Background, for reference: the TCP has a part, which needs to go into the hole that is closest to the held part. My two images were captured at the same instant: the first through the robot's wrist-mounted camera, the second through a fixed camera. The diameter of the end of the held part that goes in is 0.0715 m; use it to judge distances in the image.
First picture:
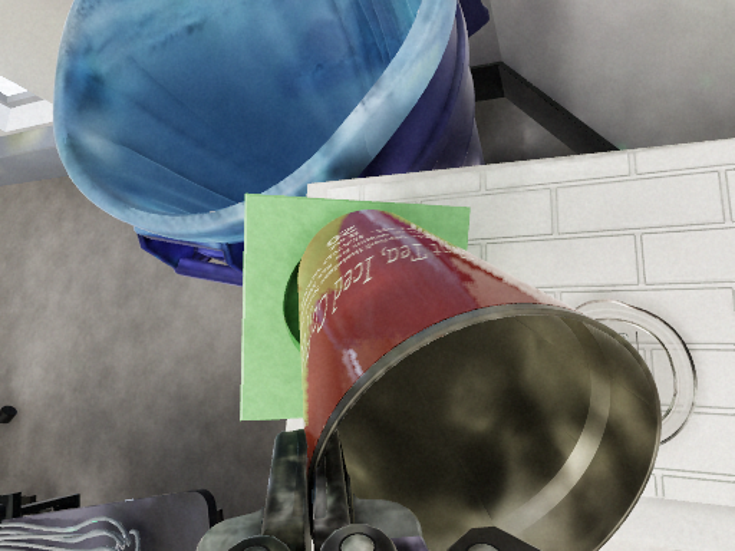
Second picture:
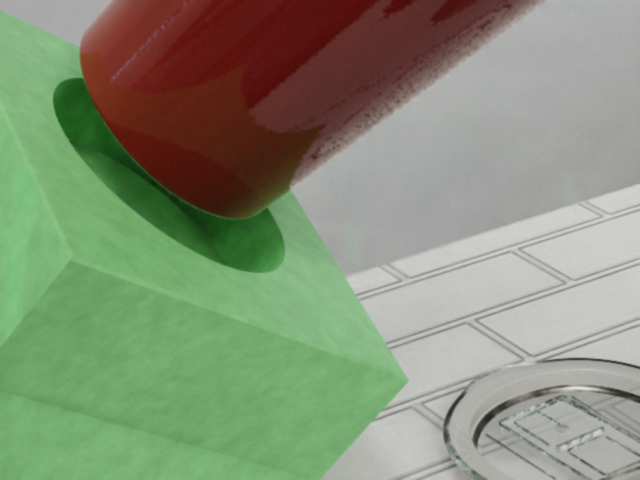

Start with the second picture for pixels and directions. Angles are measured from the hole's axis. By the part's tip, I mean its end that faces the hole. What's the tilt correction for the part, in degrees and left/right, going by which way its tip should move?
8.1° right

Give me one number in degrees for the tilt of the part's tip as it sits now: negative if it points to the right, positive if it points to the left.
+8.1°

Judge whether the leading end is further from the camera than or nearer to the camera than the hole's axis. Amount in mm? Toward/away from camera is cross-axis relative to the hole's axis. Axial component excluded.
Further, 14.2 mm

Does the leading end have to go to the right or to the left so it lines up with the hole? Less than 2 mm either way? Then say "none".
Right

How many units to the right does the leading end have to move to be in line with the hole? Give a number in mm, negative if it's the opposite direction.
8.5

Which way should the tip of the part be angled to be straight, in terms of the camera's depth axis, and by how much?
Toward the camera, 8.2°

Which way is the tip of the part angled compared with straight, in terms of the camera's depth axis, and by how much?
Away from the camera, 8.2°
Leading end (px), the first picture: [366, 276]
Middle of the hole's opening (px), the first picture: [357, 305]
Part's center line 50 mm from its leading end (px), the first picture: [392, 317]
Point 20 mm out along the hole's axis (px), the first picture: [365, 313]
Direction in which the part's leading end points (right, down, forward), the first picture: [-0.21, -0.33, 0.92]
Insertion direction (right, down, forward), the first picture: [-0.21, -0.14, 0.97]
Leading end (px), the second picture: [174, 120]
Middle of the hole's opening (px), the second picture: [172, 173]
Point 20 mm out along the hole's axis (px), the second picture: [216, 117]
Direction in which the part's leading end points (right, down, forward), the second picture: [-0.69, 0.57, 0.43]
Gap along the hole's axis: 7.3 mm
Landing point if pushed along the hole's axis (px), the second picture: [158, 139]
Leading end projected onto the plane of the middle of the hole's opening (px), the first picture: [363, 274]

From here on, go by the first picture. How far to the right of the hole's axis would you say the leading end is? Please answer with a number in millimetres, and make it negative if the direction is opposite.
3.4

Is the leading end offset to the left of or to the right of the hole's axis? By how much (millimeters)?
Right, 3.4 mm

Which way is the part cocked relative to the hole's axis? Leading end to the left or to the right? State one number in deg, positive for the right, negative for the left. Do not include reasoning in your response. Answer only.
-0.5
